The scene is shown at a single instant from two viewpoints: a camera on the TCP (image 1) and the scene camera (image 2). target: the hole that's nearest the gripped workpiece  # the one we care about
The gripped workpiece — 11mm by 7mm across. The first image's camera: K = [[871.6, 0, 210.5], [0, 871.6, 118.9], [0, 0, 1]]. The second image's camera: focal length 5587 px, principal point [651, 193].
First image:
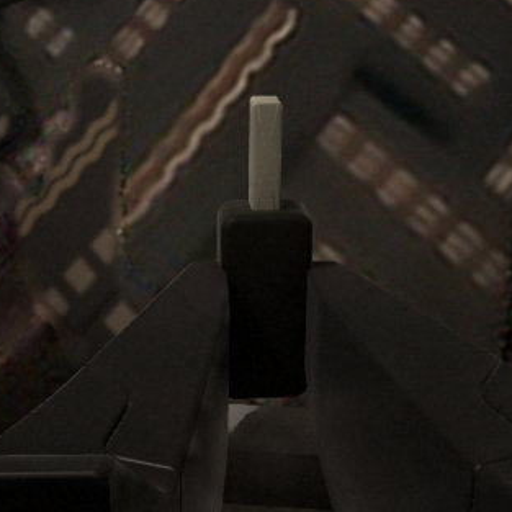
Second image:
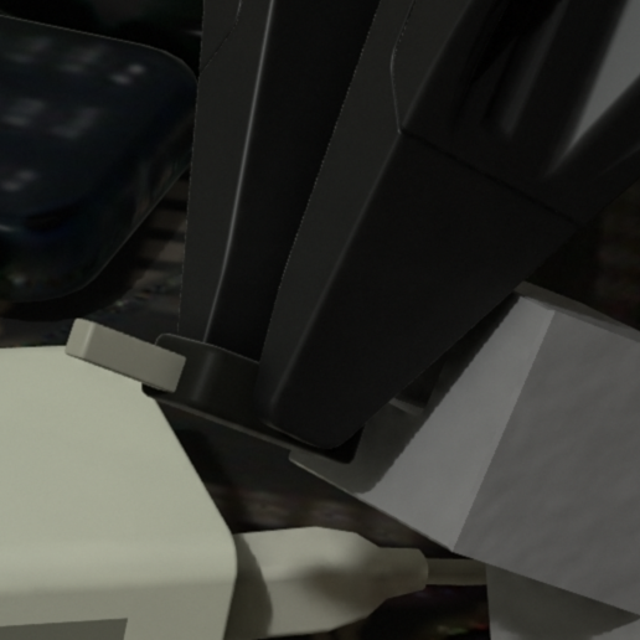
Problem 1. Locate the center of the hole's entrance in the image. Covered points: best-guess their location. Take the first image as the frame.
[279, 478]
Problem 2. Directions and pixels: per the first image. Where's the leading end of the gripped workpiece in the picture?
[261, 386]
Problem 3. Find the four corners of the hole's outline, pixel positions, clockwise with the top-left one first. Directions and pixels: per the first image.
[221, 449], [339, 456], [344, 511], [215, 503]
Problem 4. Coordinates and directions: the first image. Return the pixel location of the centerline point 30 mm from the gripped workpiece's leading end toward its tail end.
[265, 157]
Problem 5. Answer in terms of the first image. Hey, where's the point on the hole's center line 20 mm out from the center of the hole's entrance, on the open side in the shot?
[284, 319]
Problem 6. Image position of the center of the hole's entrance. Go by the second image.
[401, 356]
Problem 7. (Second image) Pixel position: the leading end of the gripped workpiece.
[338, 430]
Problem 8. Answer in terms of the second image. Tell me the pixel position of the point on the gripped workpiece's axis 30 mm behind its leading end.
[129, 351]
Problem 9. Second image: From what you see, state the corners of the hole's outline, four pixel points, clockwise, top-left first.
[383, 293], [458, 331], [420, 419], [346, 380]
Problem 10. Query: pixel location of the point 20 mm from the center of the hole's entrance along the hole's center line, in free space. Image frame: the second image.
[265, 306]
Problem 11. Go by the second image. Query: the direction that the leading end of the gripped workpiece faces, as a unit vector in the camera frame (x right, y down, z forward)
[0.69, 0.30, 0.66]
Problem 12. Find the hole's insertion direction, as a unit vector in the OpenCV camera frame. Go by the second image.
[0.70, 0.29, 0.66]
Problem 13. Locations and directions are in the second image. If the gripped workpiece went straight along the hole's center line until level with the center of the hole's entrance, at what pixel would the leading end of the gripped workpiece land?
[379, 445]
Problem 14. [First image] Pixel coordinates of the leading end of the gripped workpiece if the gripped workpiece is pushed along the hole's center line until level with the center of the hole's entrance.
[260, 430]
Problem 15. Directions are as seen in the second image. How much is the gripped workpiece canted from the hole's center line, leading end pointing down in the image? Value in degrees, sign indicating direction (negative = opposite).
1
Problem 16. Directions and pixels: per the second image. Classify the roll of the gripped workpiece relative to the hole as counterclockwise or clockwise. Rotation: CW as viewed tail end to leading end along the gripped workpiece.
counterclockwise
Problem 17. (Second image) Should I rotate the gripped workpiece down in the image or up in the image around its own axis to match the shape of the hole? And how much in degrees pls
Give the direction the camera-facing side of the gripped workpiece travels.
down, 8°
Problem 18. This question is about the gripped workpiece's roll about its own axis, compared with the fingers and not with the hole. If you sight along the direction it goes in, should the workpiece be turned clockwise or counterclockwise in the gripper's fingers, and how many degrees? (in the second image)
Clockwise, 2 degrees
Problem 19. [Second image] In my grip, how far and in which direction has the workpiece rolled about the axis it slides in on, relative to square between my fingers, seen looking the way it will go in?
2° counterclockwise
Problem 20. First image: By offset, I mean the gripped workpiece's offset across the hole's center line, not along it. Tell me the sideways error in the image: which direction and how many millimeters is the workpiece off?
Left, 2.5 mm
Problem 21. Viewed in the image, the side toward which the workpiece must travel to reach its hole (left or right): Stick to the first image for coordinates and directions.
Right
